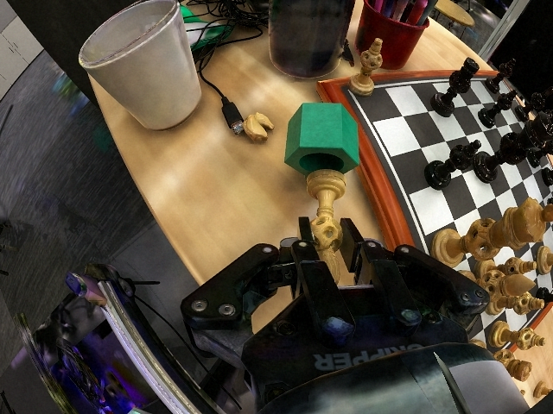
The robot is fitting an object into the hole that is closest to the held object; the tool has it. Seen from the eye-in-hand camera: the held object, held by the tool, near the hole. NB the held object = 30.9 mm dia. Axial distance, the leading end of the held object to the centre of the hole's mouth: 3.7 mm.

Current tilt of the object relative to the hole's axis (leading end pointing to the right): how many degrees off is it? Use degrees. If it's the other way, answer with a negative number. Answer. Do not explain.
-1

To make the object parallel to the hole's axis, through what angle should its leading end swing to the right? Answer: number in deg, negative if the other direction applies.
1

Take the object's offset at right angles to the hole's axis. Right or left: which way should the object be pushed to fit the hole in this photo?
It should be pushed to the left.

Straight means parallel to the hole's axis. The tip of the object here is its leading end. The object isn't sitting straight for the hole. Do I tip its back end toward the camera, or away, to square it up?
Away

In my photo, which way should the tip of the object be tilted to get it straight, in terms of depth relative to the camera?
Toward the camera

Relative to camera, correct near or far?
Near

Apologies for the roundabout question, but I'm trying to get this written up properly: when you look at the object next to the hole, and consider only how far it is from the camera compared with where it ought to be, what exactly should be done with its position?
Move it closer to the camera

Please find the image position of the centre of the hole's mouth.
(321, 163)

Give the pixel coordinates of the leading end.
(326, 181)

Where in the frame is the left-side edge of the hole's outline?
(298, 163)

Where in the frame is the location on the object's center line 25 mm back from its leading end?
(325, 210)

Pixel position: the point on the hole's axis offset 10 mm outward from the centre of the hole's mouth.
(320, 177)

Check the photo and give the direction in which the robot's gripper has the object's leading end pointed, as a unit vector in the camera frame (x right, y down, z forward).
[0.12, -0.88, 0.46]

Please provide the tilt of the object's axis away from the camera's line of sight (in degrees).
56°

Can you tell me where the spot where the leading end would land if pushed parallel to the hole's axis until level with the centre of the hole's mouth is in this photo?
(326, 176)

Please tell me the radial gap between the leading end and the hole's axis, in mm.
22.3 mm
